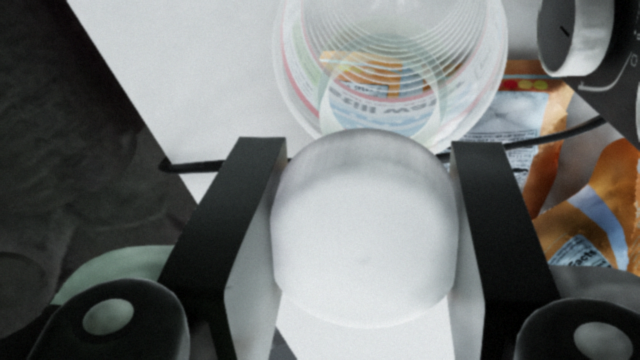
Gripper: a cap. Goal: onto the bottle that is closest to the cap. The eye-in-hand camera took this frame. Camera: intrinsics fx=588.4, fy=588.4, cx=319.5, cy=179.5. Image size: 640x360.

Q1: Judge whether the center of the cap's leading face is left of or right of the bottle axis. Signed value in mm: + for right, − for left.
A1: -0.4
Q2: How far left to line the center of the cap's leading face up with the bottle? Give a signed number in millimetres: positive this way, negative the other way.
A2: -0.4
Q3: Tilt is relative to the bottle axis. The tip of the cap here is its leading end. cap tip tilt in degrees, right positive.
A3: -2
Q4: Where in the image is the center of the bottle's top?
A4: (381, 99)
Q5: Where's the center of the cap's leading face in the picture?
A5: (365, 212)
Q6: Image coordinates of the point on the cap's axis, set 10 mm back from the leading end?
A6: (362, 252)
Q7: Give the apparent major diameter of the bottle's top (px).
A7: 131 px
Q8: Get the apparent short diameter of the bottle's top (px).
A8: 121 px
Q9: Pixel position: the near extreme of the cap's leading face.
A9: (375, 128)
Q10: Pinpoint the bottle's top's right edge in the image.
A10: (447, 107)
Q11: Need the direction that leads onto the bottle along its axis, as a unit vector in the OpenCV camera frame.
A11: [0.14, -0.48, 0.87]
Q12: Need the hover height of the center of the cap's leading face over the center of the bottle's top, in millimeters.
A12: 45.4 mm
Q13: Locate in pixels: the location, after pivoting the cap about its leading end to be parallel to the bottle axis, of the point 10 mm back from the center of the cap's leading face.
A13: (359, 251)
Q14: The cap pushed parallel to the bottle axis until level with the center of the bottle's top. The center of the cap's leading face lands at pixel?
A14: (379, 100)
